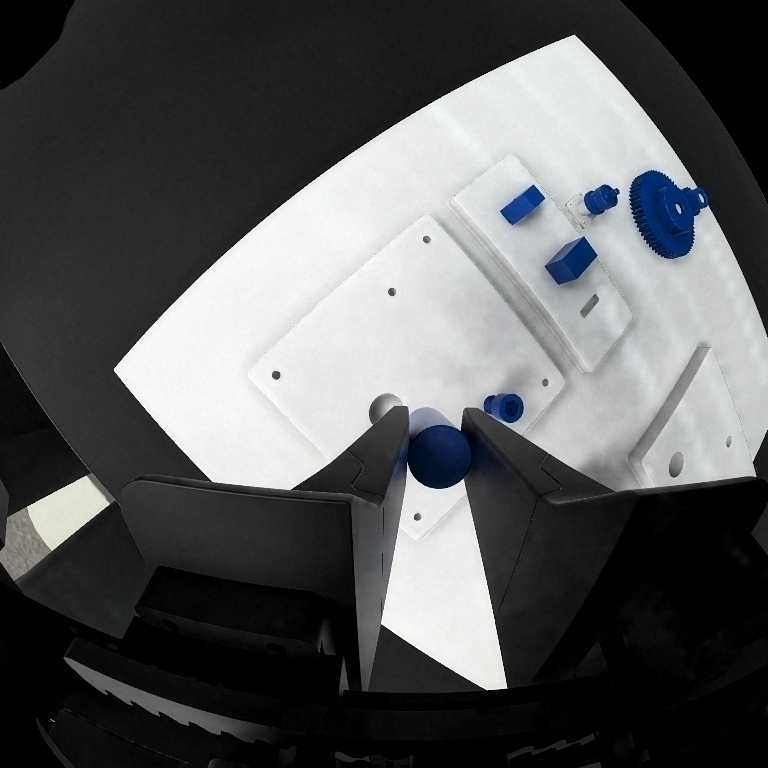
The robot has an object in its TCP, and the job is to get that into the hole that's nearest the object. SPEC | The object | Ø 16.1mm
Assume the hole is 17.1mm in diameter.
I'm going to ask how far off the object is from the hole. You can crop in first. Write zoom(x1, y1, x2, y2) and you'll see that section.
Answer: zoom(360, 330, 560, 530)
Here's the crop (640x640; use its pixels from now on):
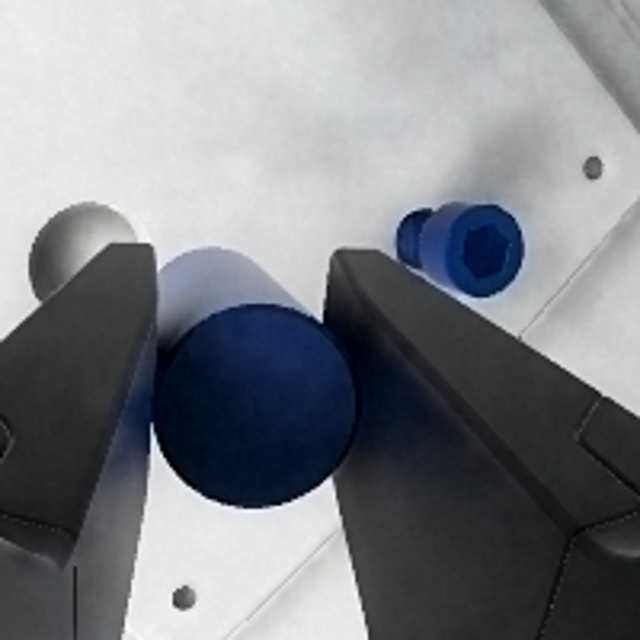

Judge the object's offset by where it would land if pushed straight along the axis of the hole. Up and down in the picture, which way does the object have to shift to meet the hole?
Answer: Up

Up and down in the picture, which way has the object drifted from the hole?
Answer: Down

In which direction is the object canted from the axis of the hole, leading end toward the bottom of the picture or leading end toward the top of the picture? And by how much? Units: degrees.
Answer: 1 degree down

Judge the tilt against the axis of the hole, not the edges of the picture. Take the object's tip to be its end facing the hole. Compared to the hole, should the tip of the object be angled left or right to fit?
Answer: Left.

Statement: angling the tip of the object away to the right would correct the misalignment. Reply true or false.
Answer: false

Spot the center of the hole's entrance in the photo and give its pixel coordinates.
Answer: [92, 265]

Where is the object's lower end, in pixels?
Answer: [211, 317]

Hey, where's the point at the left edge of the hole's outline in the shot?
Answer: [29, 267]

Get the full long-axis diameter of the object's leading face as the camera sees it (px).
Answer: 141

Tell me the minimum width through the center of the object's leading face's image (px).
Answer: 138

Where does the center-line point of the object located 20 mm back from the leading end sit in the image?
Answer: [225, 346]

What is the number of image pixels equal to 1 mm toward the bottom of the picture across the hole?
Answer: 7.3

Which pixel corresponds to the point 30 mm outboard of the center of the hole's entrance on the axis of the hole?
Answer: [144, 295]

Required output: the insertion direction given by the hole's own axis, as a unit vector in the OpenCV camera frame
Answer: [-0.18, -0.04, 0.98]

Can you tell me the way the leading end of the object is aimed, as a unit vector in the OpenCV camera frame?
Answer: [0.03, -0.03, 1.00]

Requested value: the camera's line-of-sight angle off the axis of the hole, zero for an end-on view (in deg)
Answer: 13

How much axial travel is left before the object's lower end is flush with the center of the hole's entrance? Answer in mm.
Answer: Can't tell exactly from nearly end-on: probably 20 to 39 mm. A look from the side would help.

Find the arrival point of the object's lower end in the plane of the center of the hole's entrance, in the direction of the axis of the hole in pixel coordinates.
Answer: [147, 283]
